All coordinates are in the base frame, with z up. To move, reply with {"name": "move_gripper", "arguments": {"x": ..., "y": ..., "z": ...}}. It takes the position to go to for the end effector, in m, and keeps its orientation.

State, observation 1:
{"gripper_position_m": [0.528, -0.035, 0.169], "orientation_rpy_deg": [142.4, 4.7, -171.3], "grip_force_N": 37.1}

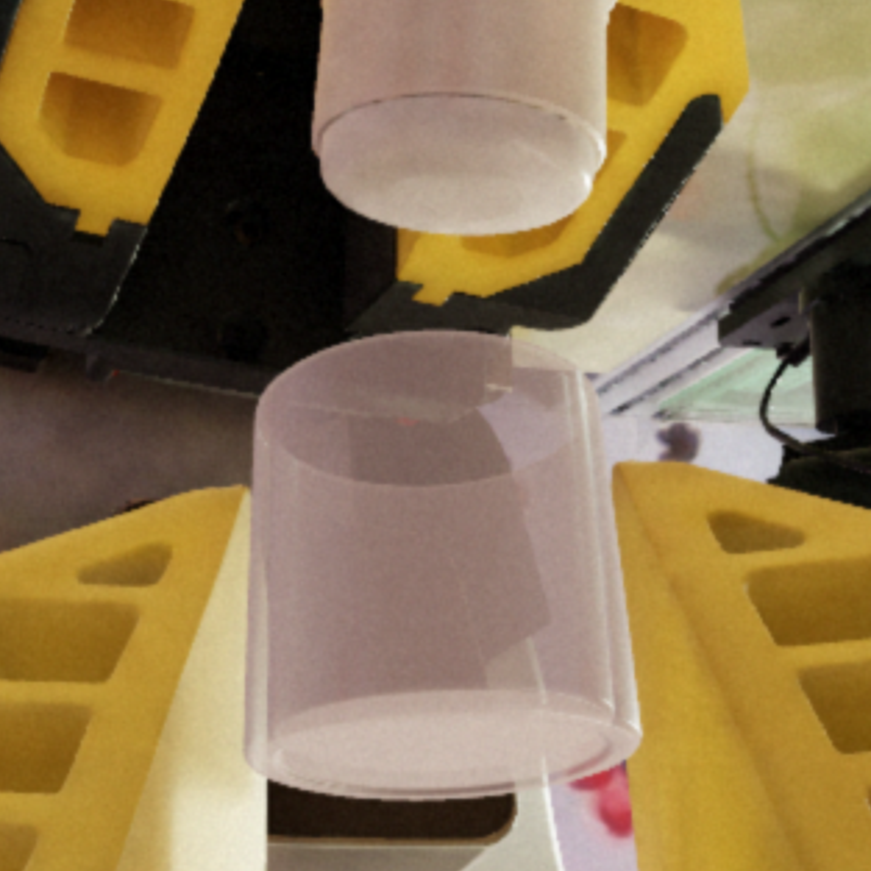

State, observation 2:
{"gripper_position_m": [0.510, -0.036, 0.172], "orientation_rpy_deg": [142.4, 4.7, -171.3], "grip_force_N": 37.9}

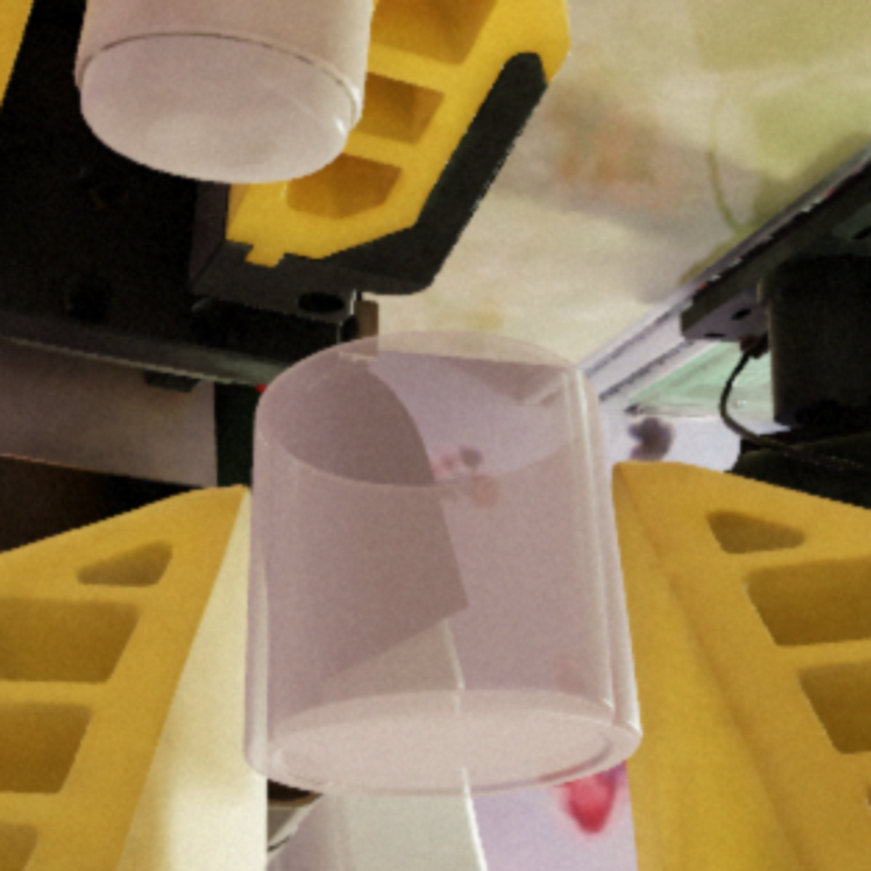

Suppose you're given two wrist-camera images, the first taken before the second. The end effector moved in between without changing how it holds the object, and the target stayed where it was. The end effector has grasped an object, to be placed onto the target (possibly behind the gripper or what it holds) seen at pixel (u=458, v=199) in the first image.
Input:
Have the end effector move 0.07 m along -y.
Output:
{"name": "move_gripper", "arguments": {"x": 0.510, "y": -0.106, "z": 0.172}}
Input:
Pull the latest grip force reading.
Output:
37.9 N
